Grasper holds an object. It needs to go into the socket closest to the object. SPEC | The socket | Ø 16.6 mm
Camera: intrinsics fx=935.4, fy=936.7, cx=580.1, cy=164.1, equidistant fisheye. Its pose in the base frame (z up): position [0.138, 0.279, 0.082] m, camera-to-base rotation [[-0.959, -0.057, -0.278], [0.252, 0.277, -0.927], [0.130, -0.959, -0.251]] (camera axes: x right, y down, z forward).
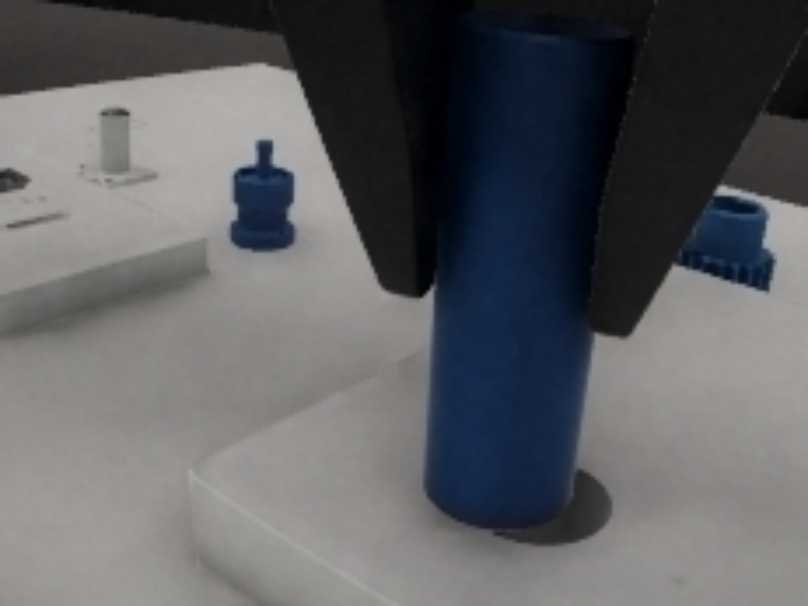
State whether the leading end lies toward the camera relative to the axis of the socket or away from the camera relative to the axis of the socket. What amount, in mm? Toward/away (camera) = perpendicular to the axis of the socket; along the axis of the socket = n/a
Toward, 1.6 mm
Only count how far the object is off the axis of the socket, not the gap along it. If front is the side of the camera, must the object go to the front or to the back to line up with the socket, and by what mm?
To the back, 1.6 mm.
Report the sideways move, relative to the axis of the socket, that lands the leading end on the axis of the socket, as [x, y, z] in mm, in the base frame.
[-4.6, -0.4, 0.0]
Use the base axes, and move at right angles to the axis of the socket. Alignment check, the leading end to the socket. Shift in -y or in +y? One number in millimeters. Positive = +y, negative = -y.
-0.4
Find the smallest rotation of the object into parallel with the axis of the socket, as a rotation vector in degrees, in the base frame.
[1, -1, 0]
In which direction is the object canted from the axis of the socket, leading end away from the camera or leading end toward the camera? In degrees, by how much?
Away, 1°
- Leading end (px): (497, 488)
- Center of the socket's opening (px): (536, 497)
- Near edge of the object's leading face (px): (490, 533)
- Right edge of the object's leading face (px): (571, 496)
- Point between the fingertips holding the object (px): (499, 303)
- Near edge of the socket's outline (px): (532, 543)
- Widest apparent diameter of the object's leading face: 149 px
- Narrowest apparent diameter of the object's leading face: 86 px
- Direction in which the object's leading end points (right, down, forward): [-0.12, 0.96, 0.27]
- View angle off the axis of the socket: 55°
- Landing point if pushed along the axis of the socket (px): (495, 500)
